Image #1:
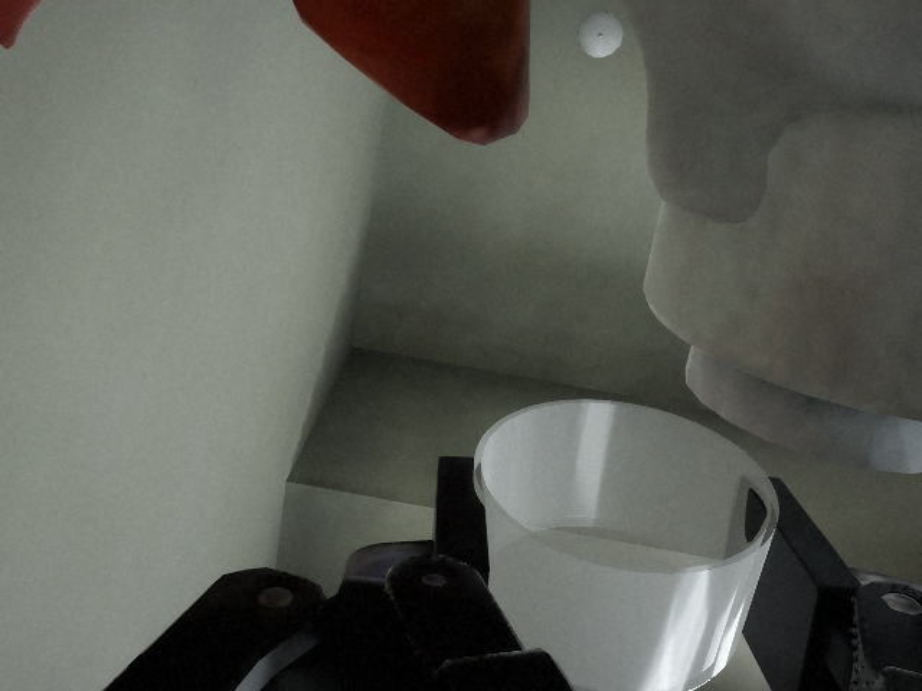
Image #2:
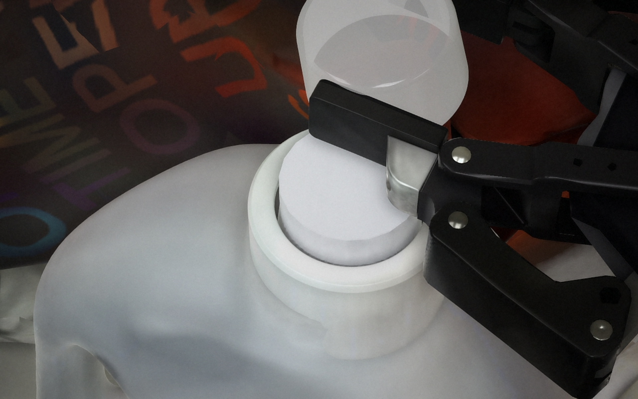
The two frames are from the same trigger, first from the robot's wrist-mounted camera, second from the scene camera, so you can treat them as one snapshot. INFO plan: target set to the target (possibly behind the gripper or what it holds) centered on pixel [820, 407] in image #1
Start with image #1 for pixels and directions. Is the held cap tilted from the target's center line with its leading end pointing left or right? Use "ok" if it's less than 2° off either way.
left
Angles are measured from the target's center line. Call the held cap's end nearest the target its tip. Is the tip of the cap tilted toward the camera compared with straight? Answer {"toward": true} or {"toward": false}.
{"toward": true}
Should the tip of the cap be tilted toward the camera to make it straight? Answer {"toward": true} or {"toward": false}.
{"toward": false}
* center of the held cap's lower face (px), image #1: [624, 474]
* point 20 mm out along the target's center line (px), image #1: [783, 523]
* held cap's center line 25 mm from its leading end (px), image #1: [601, 602]
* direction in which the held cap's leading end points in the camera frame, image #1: [0.08, -0.89, -0.45]
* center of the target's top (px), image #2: [350, 180]
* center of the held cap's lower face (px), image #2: [386, 78]
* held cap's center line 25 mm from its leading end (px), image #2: [376, 25]
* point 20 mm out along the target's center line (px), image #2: [351, 138]
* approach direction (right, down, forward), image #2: [0.00, 0.56, 0.83]
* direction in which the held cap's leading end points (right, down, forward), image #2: [0.13, 0.53, 0.84]
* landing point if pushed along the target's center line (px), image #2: [385, 111]
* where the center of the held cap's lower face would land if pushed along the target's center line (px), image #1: [647, 379]
